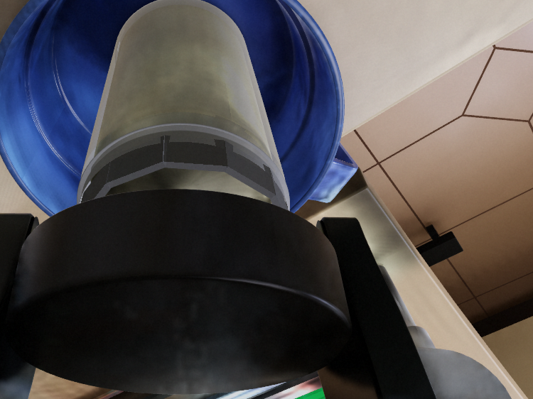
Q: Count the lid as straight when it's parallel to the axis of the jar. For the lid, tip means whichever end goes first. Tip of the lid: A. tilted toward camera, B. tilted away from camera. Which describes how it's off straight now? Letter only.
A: A

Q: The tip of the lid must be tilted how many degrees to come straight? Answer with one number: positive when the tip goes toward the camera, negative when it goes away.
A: -14.9°

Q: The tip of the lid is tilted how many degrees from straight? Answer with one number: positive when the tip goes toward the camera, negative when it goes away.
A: +14.9°

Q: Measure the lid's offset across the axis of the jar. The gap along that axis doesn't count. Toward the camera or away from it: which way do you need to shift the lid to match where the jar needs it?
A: Away
